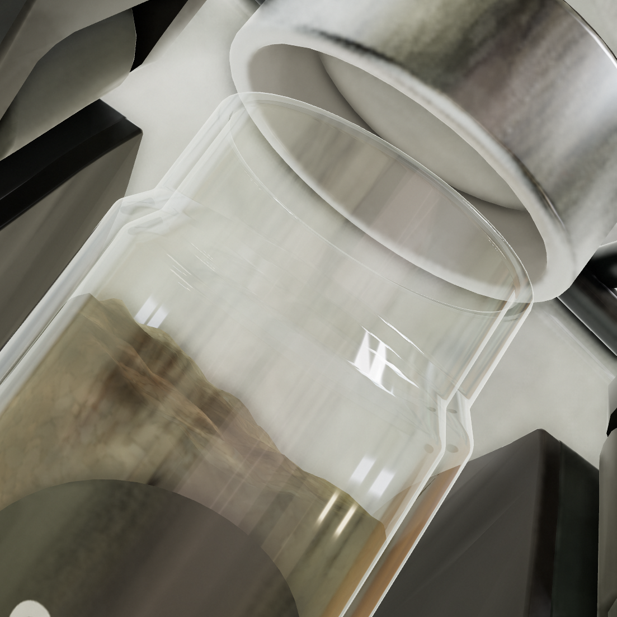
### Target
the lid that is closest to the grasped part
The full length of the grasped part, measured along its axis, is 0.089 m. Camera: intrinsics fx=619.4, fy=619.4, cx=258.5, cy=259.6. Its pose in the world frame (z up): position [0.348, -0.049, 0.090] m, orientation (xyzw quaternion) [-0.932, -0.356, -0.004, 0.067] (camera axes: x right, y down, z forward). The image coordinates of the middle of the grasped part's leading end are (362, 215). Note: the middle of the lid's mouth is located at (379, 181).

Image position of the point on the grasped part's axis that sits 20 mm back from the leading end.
(257, 367)
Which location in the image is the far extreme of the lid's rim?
(351, 218)
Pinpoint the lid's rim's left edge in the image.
(242, 75)
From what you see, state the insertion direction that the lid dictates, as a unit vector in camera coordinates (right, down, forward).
[0.63, -0.77, 0.12]
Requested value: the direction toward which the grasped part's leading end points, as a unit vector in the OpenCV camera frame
[0.58, -0.80, 0.16]
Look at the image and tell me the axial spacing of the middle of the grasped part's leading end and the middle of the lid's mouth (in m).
0.0048
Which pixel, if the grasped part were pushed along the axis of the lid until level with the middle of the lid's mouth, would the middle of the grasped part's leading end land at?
(389, 182)
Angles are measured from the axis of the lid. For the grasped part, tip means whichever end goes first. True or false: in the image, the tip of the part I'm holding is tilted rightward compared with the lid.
False
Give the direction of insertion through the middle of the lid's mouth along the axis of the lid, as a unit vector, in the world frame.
[-0.05, 1.00, 0.01]
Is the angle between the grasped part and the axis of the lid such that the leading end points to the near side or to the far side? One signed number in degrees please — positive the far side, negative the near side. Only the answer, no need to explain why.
+2
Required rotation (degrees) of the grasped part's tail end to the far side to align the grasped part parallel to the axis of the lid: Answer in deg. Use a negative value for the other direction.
+2
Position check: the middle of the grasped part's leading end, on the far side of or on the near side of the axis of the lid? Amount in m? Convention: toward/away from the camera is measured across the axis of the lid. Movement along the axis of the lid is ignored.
0.0016 m to the near side
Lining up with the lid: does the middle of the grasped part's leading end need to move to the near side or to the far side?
Far side
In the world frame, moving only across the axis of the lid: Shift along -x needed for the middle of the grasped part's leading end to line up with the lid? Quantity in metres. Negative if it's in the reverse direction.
+0.0008
